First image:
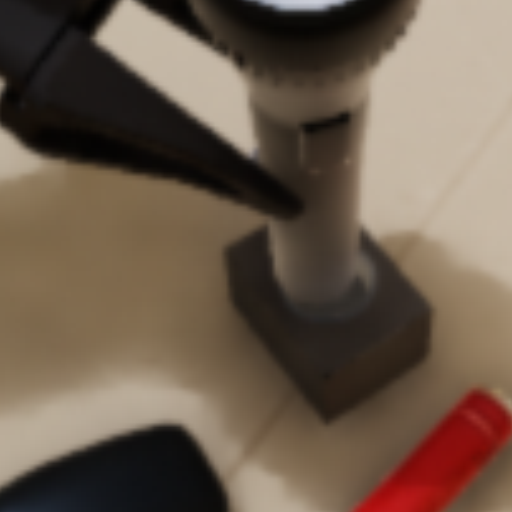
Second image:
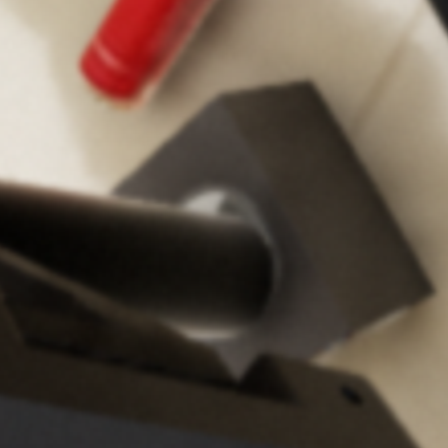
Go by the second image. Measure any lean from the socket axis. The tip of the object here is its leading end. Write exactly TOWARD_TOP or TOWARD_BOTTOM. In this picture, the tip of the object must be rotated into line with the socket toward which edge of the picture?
TOWARD_TOP
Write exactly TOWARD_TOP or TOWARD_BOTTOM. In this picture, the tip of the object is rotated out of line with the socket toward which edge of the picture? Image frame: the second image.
TOWARD_BOTTOM
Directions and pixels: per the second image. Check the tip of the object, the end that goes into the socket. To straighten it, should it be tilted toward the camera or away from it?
Toward the camera
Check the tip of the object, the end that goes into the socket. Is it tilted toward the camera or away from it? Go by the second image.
Away from it
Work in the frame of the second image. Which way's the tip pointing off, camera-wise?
Away from the camera.
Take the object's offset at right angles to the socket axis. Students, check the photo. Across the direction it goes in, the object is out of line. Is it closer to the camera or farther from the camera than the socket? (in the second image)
Closer
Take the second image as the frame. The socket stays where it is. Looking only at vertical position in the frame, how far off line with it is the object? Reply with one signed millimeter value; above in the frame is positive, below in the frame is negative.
-4.8 mm
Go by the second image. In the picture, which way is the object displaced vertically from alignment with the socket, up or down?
Down
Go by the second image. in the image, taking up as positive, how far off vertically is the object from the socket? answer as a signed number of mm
-4.8 mm
